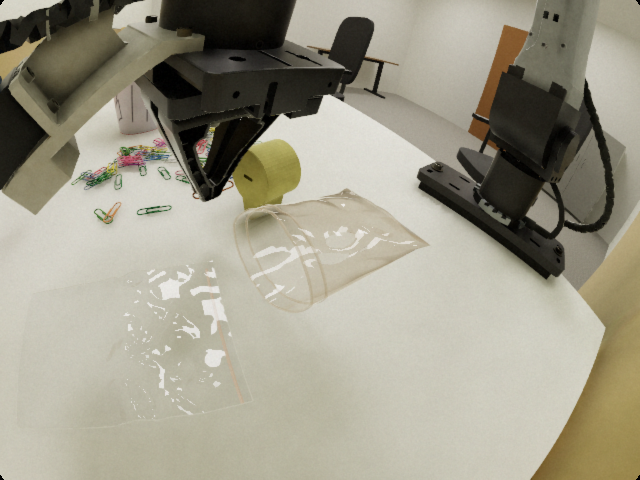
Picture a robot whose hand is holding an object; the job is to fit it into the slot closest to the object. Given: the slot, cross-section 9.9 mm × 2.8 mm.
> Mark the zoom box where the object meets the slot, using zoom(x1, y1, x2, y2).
zoom(190, 130, 290, 230)
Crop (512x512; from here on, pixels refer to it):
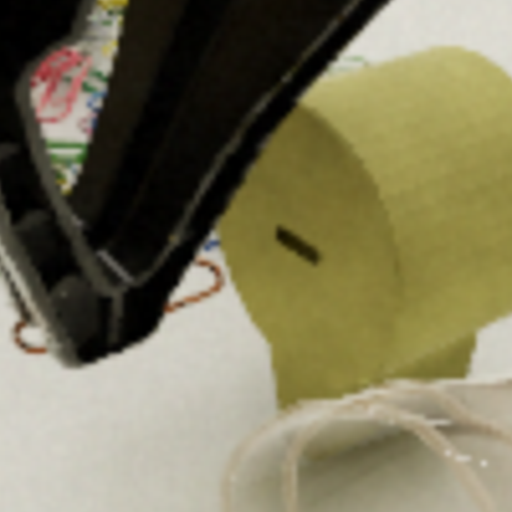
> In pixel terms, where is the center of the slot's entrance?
[297, 245]
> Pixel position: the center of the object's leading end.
[219, 268]
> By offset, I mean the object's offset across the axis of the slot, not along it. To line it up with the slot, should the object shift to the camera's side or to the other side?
the camera's side
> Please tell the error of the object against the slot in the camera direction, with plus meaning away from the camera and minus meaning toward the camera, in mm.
+3 mm
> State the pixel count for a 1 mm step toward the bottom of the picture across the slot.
7.2
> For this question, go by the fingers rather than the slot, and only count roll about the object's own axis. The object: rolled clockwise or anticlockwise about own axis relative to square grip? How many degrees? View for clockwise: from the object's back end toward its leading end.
Hard to tell from this view: probably between 18.0° clockwise and 20.0° anticlockwise. I'd look again from closer, or from another side.
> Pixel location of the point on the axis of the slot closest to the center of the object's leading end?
[232, 271]
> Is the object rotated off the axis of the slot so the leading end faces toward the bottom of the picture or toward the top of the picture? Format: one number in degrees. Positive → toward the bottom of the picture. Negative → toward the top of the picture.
1.5
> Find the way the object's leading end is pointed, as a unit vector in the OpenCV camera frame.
[0.63, -0.41, 0.66]
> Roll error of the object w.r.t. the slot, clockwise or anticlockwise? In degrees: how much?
Unclear from this view: somewhere between 26.0° clockwise and 12.0° anticlockwise. I'd look again from closer, or from another side.
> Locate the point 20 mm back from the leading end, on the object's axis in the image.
[93, 316]
